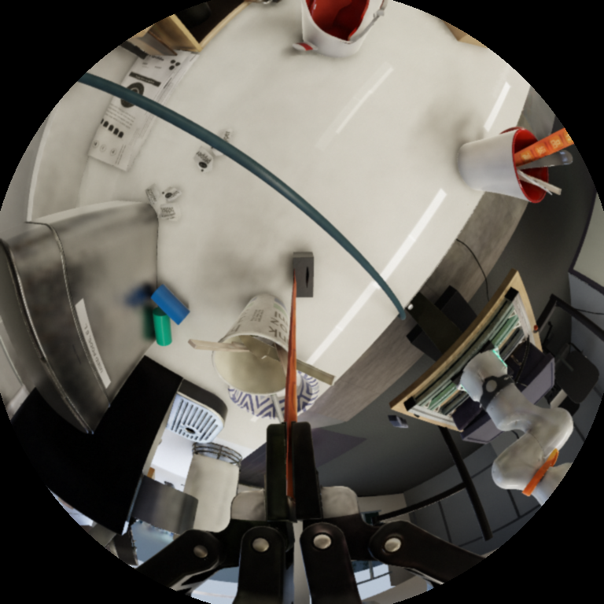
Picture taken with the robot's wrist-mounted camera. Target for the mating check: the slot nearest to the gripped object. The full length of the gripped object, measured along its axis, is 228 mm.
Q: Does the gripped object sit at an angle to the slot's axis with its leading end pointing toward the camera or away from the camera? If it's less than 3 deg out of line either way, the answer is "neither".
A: neither

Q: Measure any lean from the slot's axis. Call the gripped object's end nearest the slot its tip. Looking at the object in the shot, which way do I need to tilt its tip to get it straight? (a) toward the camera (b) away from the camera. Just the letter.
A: a

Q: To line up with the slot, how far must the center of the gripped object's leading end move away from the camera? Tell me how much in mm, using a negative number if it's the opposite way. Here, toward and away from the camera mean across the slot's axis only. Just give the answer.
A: -0.3

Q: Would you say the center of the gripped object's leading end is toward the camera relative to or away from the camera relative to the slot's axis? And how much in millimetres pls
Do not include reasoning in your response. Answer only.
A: away, 0.3 mm

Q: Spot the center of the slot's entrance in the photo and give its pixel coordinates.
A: x=307, y=277

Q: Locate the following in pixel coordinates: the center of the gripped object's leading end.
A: x=294, y=278

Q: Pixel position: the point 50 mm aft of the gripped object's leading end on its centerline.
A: x=294, y=295

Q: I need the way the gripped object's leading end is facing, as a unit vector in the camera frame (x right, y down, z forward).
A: [-0.02, -0.42, 0.91]

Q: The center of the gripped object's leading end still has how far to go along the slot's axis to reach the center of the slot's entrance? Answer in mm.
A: Hard to tell from this far: about 0 to 25 mm. A closer look would settle it.

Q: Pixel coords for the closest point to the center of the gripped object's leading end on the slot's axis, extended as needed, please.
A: x=307, y=277

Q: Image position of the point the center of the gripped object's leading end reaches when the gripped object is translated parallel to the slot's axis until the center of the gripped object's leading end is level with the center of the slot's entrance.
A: x=294, y=278
